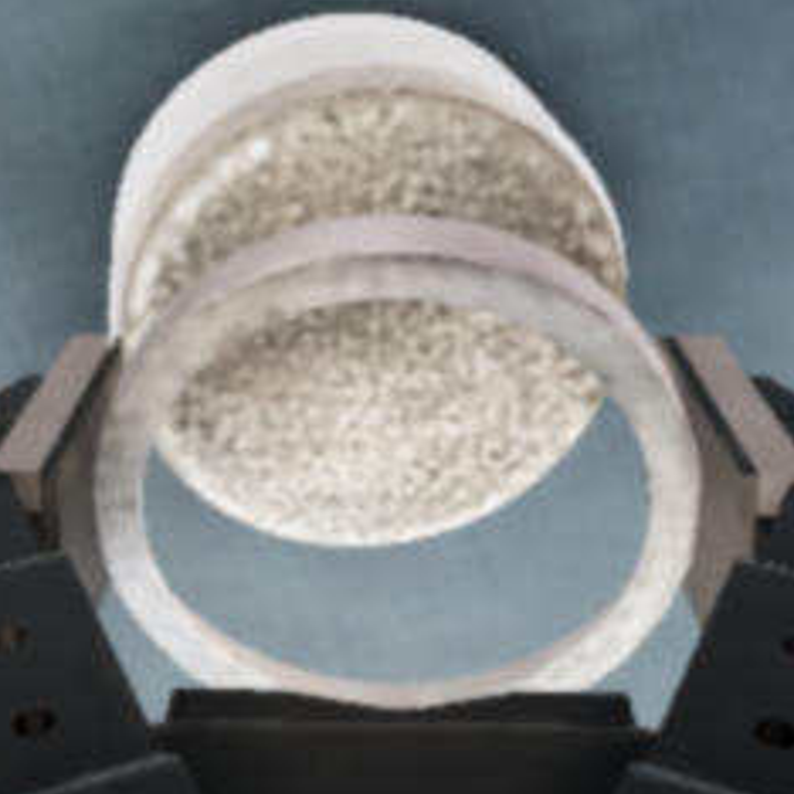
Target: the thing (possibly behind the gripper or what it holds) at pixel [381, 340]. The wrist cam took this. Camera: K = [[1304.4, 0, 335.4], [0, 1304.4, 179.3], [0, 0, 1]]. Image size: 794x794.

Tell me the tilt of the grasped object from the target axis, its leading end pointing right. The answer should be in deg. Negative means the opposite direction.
9.5
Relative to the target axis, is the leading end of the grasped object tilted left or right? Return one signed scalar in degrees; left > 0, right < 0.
-9.5
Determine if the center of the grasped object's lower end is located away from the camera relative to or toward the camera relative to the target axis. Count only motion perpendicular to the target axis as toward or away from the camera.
away
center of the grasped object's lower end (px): (393, 473)
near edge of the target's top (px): (311, 108)
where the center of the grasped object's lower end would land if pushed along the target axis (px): (383, 439)
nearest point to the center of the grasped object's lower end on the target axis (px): (391, 371)
